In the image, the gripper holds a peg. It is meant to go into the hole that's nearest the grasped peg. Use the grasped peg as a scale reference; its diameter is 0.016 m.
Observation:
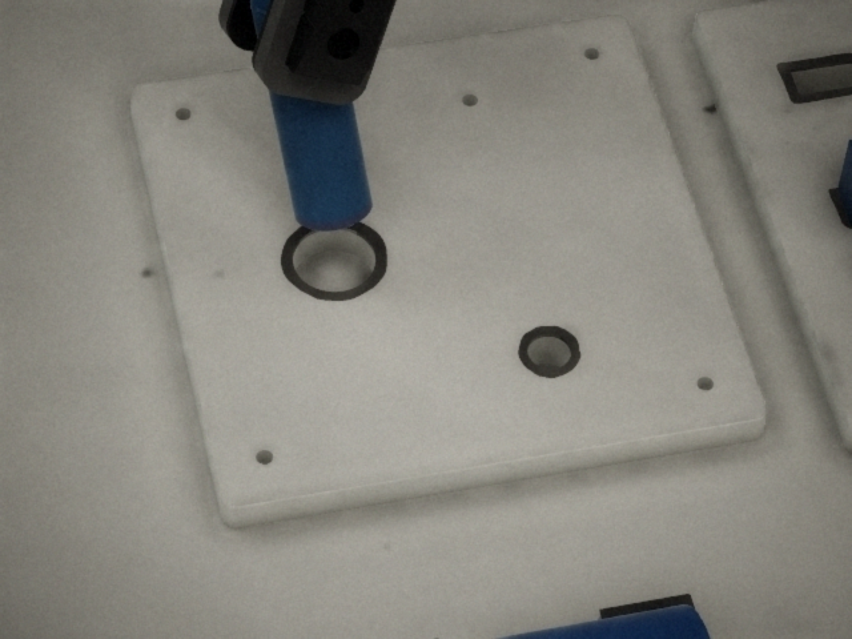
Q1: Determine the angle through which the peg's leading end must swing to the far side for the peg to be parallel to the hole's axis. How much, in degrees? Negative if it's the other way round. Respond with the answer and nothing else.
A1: +20
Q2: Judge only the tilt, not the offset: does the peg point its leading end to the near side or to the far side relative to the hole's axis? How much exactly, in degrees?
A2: 20° to the near side
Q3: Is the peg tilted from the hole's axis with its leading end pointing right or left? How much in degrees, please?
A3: 11° right
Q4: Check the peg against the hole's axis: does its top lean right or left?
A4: left
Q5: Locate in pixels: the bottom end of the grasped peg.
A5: (334,211)
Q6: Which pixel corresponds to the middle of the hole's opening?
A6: (334,258)
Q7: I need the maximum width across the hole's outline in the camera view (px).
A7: 83
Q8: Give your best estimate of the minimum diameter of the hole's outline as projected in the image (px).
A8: 65
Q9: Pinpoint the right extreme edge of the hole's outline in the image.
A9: (376,259)
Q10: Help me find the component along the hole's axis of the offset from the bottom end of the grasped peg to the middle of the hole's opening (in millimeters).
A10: 15.7
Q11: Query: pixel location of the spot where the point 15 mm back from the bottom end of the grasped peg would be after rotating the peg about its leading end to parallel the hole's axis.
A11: (334,164)
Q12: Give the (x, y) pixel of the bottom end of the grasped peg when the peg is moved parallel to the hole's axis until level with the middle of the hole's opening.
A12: (333,259)
